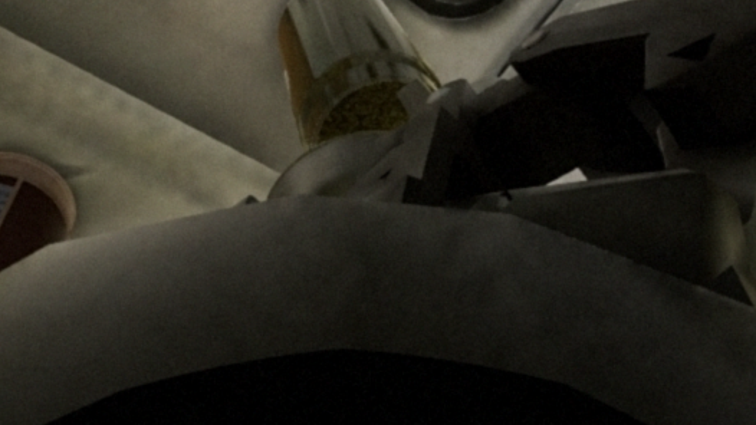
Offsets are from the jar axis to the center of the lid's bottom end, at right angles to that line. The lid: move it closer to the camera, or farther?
Farther
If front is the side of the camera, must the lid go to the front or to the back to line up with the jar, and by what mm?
To the back, 4.2 mm.
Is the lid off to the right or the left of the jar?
It's off to the left.
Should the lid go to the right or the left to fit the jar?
It should go to the right.
